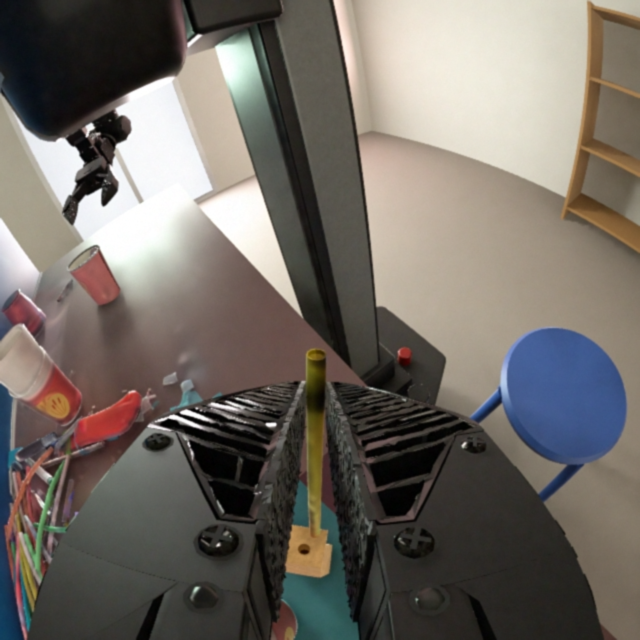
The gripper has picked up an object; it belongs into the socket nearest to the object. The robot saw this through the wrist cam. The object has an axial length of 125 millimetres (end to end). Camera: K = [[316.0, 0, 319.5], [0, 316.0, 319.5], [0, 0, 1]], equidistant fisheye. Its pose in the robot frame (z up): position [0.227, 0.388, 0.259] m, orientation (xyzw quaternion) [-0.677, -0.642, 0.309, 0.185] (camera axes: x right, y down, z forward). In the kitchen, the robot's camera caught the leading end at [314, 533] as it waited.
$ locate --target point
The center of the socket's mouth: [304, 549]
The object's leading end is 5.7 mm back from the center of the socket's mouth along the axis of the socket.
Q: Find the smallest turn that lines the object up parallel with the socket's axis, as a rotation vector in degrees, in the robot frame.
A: [0, 5, -1]
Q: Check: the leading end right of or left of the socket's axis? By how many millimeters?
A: right, 6.3 mm
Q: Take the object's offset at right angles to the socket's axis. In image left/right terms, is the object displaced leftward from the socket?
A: No
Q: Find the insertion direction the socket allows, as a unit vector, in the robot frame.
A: [0.27, -0.19, -0.94]
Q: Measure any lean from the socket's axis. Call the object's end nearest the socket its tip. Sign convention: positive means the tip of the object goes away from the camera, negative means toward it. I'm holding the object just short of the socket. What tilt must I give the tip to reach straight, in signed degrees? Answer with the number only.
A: 5
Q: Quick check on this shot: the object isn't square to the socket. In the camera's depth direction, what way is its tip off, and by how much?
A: Toward the camera, 5°
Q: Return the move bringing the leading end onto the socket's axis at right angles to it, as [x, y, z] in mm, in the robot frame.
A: [8.2, -5.3, 3.4]
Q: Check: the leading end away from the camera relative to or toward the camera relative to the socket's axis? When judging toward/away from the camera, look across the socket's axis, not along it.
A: away
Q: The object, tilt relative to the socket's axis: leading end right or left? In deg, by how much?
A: 0°
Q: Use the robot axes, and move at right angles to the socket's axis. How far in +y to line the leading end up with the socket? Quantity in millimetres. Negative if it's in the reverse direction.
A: -5.3
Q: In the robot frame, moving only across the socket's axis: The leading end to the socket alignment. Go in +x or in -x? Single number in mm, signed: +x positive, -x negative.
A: +8.2
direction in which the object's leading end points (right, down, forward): [-0.02, 0.88, 0.47]
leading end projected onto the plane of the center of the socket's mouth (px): [314, 536]
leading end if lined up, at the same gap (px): [303, 546]
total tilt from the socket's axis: 5°
